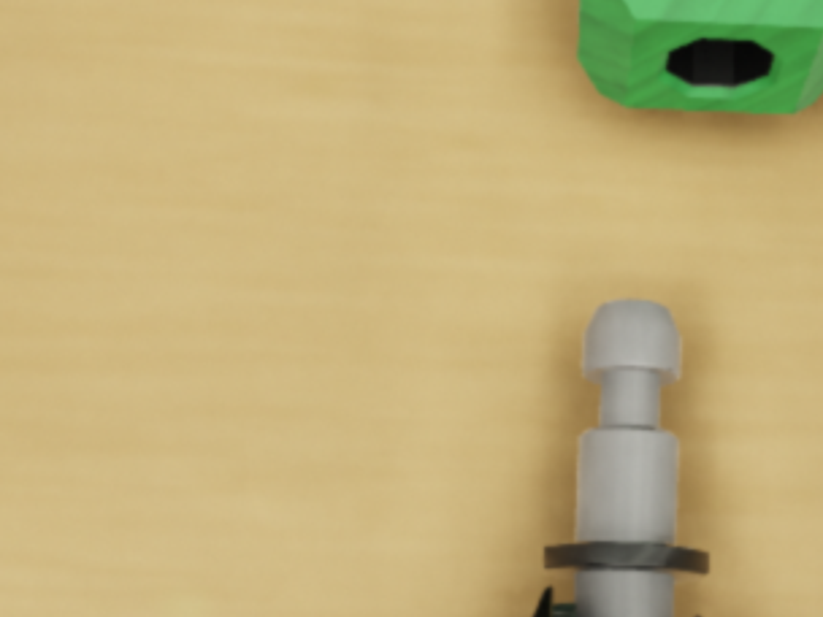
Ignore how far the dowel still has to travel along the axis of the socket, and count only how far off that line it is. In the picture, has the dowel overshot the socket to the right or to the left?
It has overshot to the left.
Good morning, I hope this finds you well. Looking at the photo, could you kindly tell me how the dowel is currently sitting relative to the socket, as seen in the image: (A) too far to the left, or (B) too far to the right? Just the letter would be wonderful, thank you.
A
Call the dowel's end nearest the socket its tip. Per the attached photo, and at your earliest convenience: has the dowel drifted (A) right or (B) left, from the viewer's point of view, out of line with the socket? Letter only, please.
B
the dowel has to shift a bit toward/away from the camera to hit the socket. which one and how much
toward, 2.0 mm
